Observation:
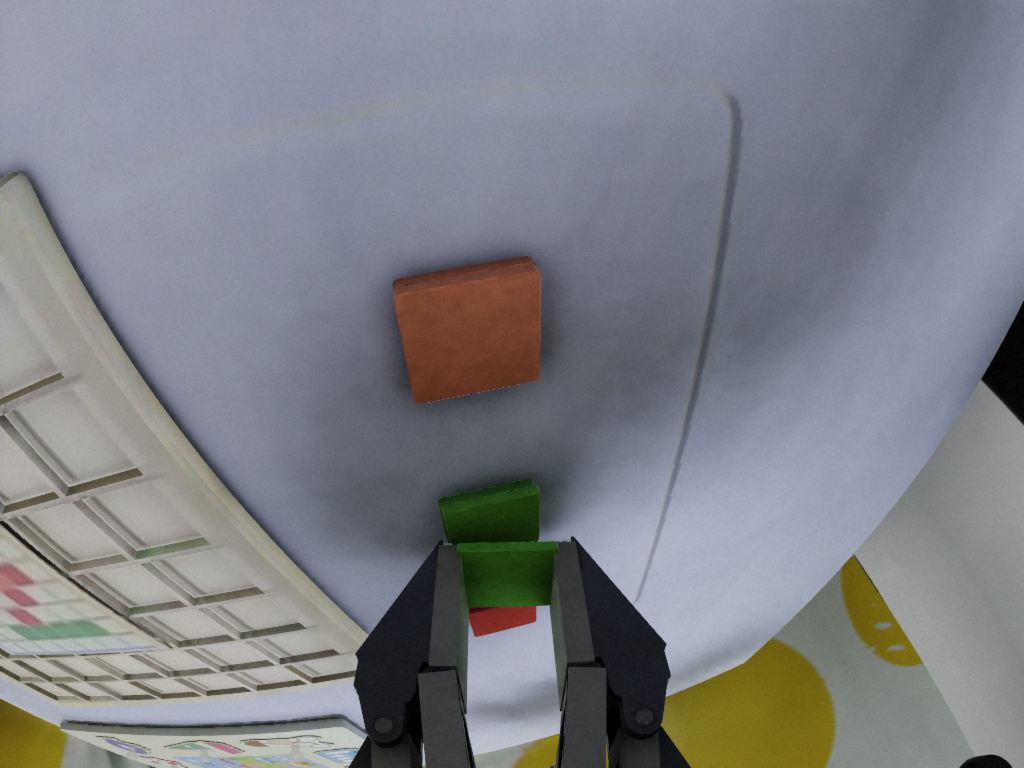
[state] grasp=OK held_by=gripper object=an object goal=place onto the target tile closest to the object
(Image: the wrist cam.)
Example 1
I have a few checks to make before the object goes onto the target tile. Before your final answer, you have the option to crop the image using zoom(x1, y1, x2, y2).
zoom(380, 430, 590, 640)
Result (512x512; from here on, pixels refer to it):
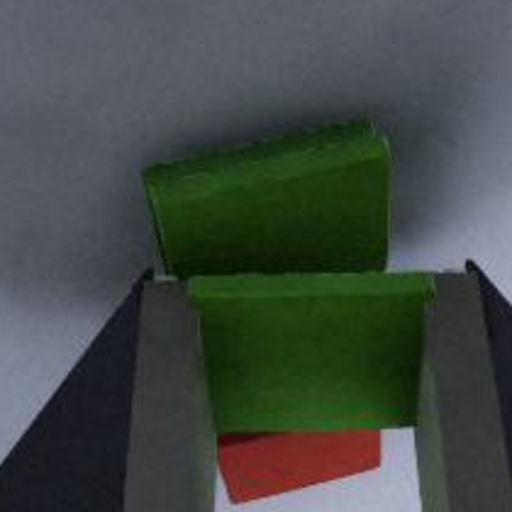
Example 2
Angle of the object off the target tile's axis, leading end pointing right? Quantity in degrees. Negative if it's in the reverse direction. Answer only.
11
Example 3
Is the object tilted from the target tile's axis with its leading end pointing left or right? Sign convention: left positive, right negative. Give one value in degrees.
-11
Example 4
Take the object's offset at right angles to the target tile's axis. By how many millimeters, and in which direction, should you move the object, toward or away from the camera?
5.7 mm toward the camera
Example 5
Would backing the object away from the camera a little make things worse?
Yes
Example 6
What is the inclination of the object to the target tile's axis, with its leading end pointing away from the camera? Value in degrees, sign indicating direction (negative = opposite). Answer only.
13
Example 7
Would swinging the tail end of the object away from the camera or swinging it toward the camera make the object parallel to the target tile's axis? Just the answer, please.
away
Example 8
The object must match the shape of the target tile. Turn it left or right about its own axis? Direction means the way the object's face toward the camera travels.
left
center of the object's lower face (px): [310, 347]
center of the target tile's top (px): [280, 243]
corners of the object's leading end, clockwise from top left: [187, 273], [433, 268], [417, 408], [201, 413]
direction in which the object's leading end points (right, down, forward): [-0.04, -0.52, 0.86]
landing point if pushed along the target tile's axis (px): [286, 268]
